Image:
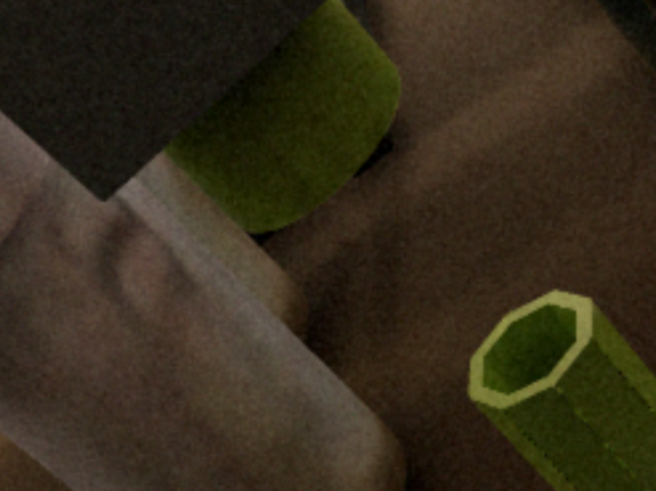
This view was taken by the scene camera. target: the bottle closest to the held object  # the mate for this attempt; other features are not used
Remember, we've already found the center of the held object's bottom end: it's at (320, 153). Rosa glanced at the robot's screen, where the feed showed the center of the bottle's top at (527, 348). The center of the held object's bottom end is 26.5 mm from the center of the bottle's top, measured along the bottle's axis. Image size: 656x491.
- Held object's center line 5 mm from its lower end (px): (278, 108)
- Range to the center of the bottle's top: 13.7 cm
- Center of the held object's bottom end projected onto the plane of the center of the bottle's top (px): (512, 364)
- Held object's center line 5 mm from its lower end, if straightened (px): (278, 108)

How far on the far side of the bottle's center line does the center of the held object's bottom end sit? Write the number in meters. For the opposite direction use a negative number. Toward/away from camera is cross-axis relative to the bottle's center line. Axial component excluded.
-0.0001
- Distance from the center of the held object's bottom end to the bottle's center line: 0.0018 m
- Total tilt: 1.1 degrees
